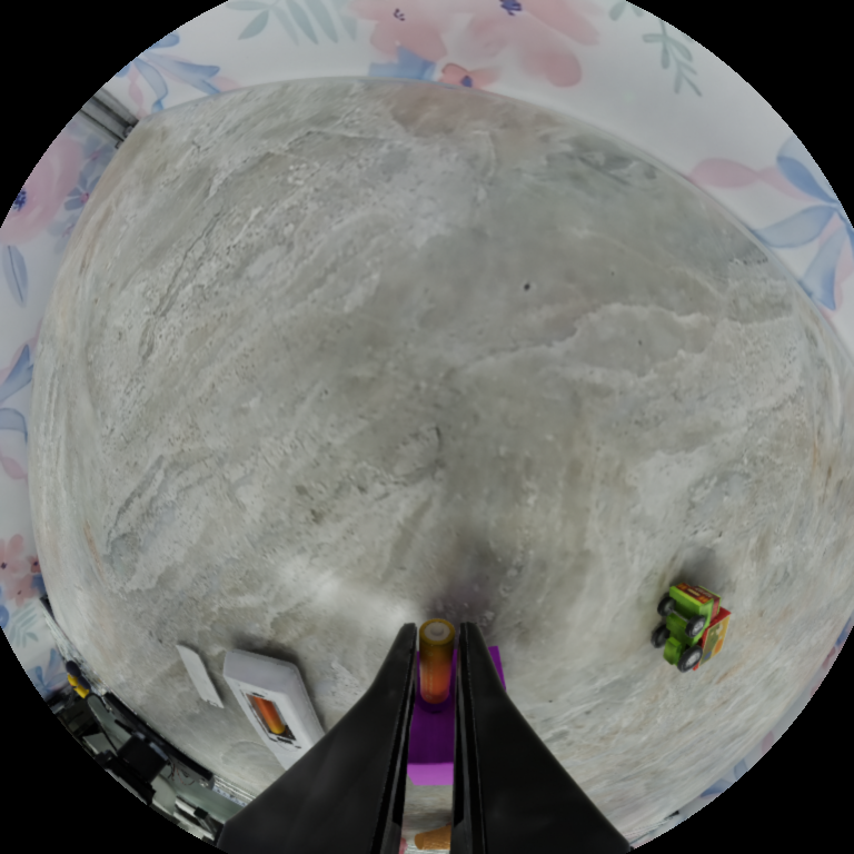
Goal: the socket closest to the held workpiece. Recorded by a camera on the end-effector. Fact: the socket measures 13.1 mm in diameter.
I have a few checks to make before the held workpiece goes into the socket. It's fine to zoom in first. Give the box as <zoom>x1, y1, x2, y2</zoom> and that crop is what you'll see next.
<zoom>380, 640, 500, 760</zoom>
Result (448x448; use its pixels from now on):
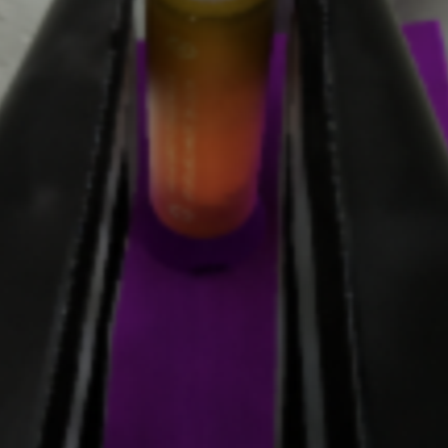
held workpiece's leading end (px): [203, 198]
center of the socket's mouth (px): [201, 221]
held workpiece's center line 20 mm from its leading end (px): [206, 107]
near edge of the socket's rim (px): [208, 274]
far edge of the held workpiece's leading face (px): [198, 157]
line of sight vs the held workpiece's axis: 26°
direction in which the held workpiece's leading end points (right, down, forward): [0.00, 0.96, 0.29]
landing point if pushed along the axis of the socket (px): [204, 205]
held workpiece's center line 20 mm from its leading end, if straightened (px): [192, 104]

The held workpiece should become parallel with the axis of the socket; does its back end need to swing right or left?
left

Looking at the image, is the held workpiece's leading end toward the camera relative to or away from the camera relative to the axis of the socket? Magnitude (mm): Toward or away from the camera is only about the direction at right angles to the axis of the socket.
away, 2.0 mm

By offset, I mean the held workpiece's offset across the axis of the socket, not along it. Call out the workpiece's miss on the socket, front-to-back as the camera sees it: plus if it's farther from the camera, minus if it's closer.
+2.0 mm

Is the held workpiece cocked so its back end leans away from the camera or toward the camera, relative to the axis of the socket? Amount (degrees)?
toward, 1°

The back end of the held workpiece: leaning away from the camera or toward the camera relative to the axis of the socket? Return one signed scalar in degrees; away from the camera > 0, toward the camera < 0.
-1
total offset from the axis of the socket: 2.0 mm
